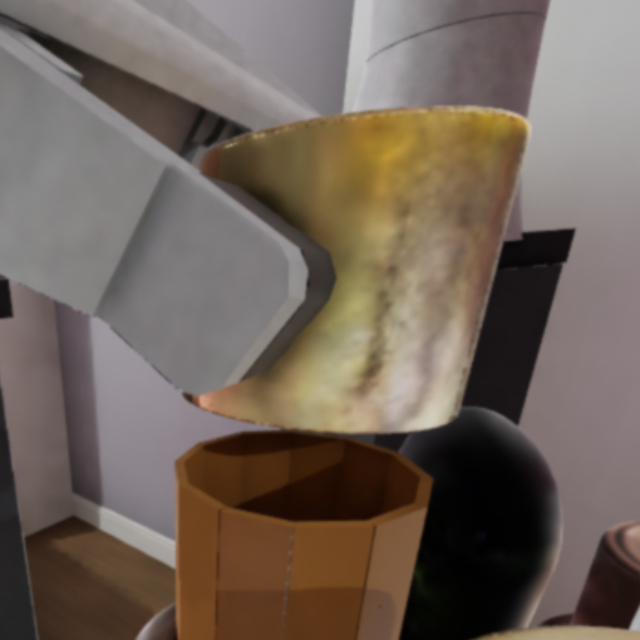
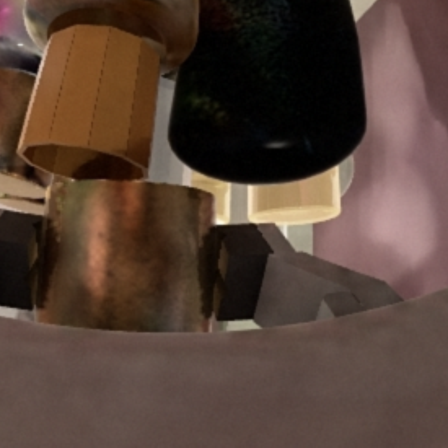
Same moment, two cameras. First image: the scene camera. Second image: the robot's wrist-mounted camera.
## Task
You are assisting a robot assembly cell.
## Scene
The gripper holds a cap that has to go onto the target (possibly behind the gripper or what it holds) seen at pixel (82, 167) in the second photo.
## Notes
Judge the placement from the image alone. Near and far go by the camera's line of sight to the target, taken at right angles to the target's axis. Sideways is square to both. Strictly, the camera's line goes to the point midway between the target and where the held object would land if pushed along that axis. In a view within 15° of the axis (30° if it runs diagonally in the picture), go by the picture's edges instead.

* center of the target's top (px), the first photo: (293, 467)
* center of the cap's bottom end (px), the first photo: (306, 397)
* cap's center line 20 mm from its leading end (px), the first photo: (327, 264)
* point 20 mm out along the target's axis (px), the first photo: (306, 326)
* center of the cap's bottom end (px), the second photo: (131, 197)
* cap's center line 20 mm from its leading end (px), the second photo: (126, 280)
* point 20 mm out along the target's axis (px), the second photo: (70, 244)
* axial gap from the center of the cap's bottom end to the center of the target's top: 7 mm
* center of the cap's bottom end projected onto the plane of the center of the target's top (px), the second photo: (134, 170)
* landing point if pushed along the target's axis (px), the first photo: (302, 437)
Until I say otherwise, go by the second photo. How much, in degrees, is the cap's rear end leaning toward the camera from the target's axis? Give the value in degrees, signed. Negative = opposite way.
-2
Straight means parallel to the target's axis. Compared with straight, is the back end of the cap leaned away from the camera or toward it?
Away from the camera
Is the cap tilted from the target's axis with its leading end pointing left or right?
left
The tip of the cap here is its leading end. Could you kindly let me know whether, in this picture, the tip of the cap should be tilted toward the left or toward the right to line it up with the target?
The tip should be tilted toward the right.
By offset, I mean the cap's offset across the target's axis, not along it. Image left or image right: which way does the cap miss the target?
Image right
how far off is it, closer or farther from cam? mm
closer, 4 mm
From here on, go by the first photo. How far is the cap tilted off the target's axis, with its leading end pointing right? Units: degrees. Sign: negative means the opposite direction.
-3
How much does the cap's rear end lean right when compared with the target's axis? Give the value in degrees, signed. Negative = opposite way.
3
